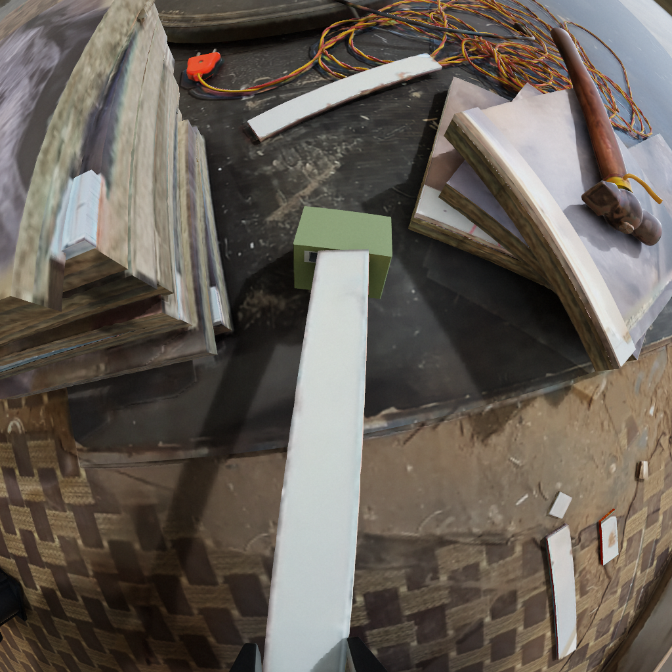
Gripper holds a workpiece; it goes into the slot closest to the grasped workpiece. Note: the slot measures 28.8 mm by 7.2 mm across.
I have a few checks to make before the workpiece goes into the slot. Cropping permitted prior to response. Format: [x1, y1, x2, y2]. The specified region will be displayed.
[230, 150, 490, 410]
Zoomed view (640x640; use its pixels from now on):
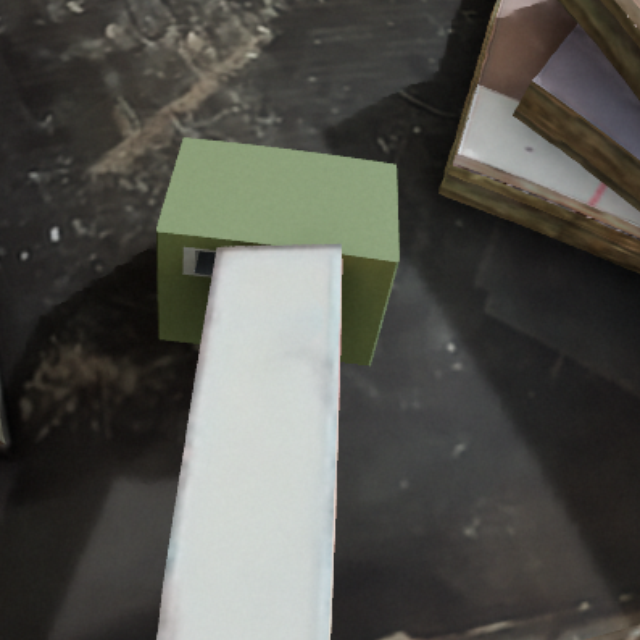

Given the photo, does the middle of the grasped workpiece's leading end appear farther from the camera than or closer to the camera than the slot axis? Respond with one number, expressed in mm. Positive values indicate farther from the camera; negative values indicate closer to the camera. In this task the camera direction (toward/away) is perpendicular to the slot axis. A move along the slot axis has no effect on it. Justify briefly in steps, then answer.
Leading end at (279, 254), slot at (257, 269)
Gap along the axis ≈ 0.6 mm
Pushed straight in, it lands at (280, 253)
Its miss has a component of 19.4 px closer to the camera
Scale that way ≈ 3.25 px/mm
Offset = 19.4 / 3.25 = 6.0 mm
Answer: -6.0

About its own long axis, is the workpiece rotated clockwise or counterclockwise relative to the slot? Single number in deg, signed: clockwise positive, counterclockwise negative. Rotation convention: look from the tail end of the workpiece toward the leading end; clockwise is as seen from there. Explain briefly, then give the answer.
Across its leading end, its midline runs from (218, 256) to (341, 253)
Matched to the slot, that would run from (218, 248) to (341, 262)
So it's rolled about 11° counterclockwise
Answer: -11

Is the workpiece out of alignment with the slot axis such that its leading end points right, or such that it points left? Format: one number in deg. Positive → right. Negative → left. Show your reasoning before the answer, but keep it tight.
Leading end at (279, 254)
50 mm back along its center line: (262, 436)
If it were straight, that would be at (257, 435)
The difference has a component of 6.0 px right
At about 5.4 px/mm, that's 6.0 / 5.4 = 1.1 mm
Its tail end leans asin(1.1 / 50) = 1° that way, so its leading end points left
Answer: -1

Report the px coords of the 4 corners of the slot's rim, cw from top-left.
(195, 250), (321, 266), (317, 288), (194, 273)

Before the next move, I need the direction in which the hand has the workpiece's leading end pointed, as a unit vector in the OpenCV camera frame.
[0.08, -0.82, 0.56]
